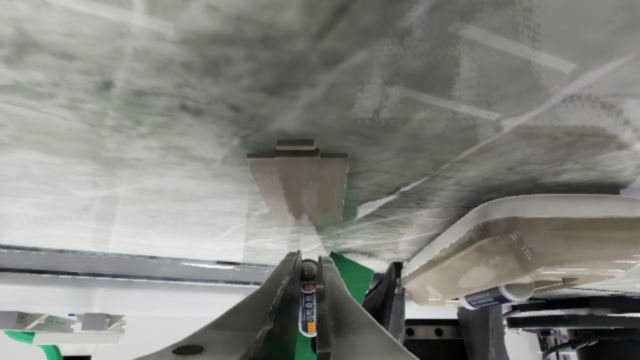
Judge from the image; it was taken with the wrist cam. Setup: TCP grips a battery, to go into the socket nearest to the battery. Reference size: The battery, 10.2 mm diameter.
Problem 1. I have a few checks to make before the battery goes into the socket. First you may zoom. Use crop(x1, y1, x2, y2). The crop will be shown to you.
crop(260, 240, 380, 360)
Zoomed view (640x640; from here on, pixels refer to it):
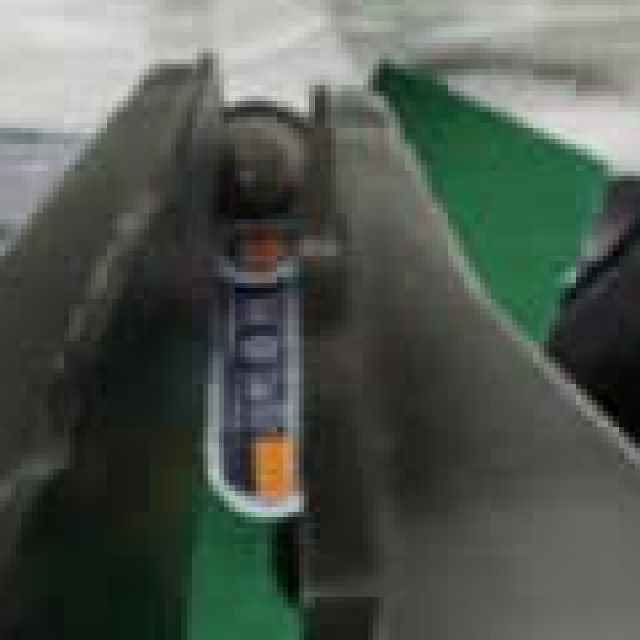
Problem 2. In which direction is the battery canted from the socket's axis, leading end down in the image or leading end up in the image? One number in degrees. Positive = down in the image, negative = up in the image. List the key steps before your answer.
Leading end at [270, 461]
30 mm back along its center line: [259, 258]
If it were straight, that would be at [266, 448]
The difference has a component of 193.3 px up in the image
At about 14.79 px/mm, that's 193.3 / 14.79 = 13.1 mm
Its back end leans asin(13.1 / 30) = 26° that way, so its leading end points down in the image
So: 26
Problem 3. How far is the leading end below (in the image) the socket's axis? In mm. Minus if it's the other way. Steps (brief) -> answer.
Leading end at [270, 461], socket at [336, 552]
Gap along the axis ≈ 2.0 mm
Pushed straight in, it lands at [270, 462]
Its miss has a component of 90.4 px up in the image
Scale that way ≈ 12.99 px/mm
Offset = 90.4 / 12.99 = 7.0 mm
So: -7.0
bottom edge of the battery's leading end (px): [268, 521]
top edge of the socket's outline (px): [336, 481]
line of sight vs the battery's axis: 27 degrees
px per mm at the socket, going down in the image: 13.2
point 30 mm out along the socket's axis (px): [345, 558]
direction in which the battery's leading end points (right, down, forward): [0.01, 0.75, 0.66]
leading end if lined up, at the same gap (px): [336, 552]
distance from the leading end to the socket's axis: 8.9 mm
